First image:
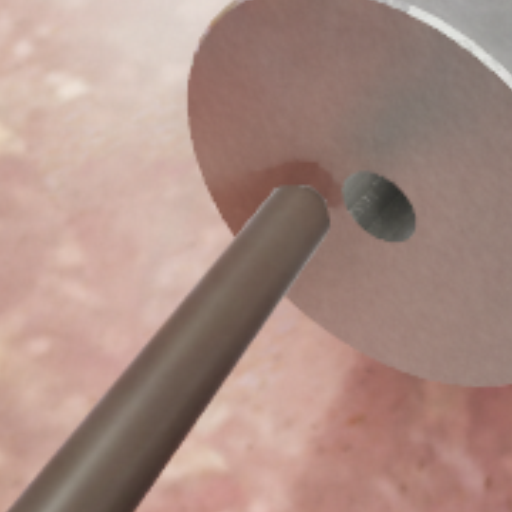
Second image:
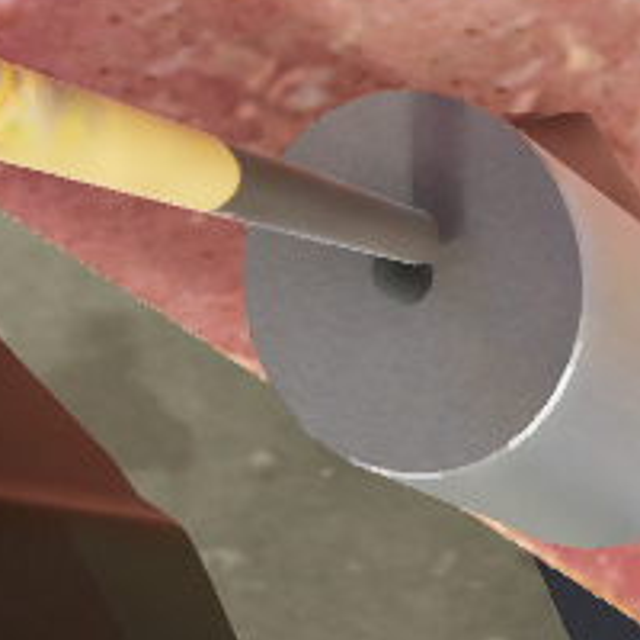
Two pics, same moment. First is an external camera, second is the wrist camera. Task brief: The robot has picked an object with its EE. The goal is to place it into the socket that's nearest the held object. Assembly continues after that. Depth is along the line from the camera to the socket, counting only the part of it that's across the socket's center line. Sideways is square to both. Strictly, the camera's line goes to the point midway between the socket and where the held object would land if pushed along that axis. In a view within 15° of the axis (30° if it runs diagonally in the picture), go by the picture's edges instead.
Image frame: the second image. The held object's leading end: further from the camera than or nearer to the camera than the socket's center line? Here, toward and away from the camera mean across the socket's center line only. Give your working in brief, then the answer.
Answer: The second image: leading end at (422, 239), socket at (402, 270)
The first image: leading end at (308, 201), socket at (378, 207)
Let g be the gap along the axis, d the offset away from the second image's camera, and s the offset downward in the second image
s ≈ -4.9 mm
In the second image it looks -0.7 mm out along the axis: 0.45 g + 0.89 d + 0.02 s = -0.7
In the first image it looks 4.3 mm out along the axis: 0.78 g + 0.45 d - 0.44 s = 4.3
Solving: g = 4.4 mm, d = -2.9 mm
=> Nearer

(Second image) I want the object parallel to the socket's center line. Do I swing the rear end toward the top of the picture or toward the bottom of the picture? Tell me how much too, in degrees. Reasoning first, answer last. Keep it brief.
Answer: Leading end at (422, 239)
50 mm back along its center line: (214, 174)
If it were straight, that would be at (239, 126)
The difference has a component of 53.7 px toward the bottom of the picture
At about 8.89 px/mm, that's 53.7 / 8.89 = 6.0 mm
Its rear end leans asin(6.0 / 50) = 7° that way, so its leading end points toward the top of the picture
=> 7° up
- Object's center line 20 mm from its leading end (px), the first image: (206, 334)
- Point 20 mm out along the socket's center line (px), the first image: (264, 333)
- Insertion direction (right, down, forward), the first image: [0.52, -0.63, 0.58]
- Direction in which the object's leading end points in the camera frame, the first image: [0.41, -0.65, 0.64]
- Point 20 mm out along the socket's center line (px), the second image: (335, 232)
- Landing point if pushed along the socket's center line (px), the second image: (436, 247)
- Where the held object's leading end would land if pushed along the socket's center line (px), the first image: (332, 176)
